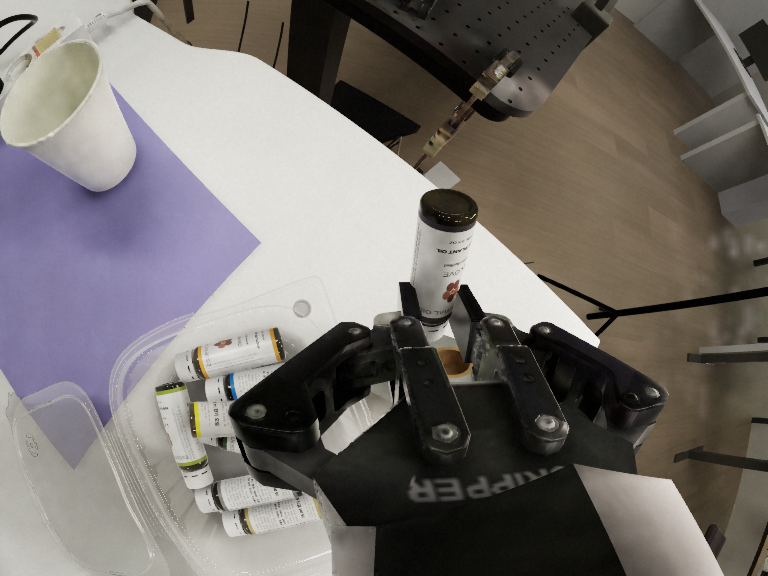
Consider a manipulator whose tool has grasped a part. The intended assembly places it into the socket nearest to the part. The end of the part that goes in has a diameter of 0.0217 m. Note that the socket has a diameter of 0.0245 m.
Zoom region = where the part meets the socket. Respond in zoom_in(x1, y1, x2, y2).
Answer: zoom_in(280, 210, 530, 460)
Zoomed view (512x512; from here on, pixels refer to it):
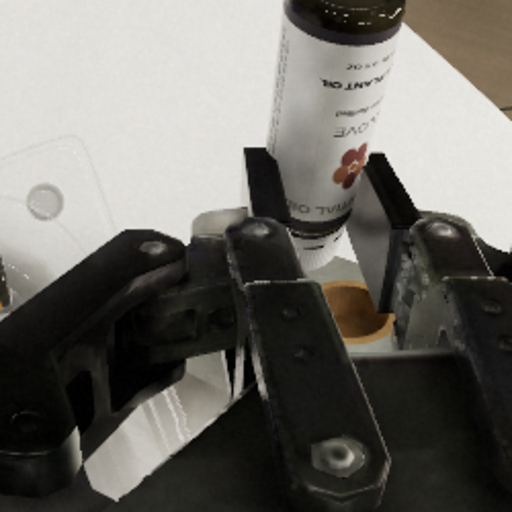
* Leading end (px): (299, 239)
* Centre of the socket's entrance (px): (347, 310)
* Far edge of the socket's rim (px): (348, 285)
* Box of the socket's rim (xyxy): [305, 285, 389, 338]
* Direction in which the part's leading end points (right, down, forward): [-0.04, 0.70, 0.71]
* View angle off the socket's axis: 52°
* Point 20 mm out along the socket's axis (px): (352, 254)
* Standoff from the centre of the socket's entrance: 27.3 mm
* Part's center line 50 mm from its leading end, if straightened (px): (303, 59)
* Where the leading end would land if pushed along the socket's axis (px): (296, 319)
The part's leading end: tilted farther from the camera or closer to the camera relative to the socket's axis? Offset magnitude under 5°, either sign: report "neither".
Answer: Farther
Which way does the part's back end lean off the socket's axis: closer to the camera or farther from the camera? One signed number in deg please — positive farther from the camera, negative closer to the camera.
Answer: -18
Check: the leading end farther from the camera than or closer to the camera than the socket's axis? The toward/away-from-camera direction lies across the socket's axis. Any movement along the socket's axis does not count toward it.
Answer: Closer
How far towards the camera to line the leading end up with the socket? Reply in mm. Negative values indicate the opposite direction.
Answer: -5.4
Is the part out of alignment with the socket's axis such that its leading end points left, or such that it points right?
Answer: Left
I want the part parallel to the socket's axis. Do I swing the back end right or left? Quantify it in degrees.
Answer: Left, 7°
